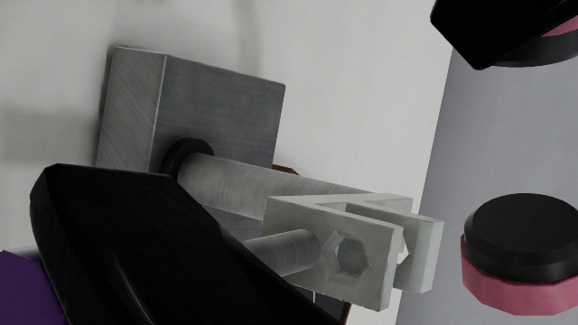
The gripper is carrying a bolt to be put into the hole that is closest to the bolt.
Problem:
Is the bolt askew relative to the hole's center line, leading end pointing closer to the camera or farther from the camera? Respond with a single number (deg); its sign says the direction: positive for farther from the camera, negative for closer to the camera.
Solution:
-2

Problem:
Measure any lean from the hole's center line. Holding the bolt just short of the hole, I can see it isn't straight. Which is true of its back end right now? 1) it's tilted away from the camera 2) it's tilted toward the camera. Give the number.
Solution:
1

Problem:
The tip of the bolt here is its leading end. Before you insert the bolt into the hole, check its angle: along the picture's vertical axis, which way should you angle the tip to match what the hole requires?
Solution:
Down

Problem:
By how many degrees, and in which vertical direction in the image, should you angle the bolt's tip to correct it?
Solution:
2° down

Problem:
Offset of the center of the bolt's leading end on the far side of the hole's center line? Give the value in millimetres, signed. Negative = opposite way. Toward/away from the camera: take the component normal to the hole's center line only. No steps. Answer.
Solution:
2

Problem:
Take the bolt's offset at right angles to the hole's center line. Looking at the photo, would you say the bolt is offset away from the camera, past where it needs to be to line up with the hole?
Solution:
Yes

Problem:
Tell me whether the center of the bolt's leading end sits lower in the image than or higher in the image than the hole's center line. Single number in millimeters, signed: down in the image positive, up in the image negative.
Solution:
-4

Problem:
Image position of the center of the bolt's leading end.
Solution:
x=309, y=247

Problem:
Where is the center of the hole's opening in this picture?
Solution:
x=344, y=258

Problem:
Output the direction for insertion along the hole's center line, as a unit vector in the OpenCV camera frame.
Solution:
[0.50, 0.03, 0.87]

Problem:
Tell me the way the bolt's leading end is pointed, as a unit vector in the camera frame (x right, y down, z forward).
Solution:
[0.51, -0.02, 0.86]

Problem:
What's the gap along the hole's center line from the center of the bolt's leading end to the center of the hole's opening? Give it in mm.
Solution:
10 mm

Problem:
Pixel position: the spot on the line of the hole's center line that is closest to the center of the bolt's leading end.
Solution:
x=322, y=263

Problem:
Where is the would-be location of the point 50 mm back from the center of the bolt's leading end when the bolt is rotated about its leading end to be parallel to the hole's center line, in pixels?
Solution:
x=141, y=276

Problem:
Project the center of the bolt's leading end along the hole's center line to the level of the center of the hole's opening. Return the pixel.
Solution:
x=332, y=243
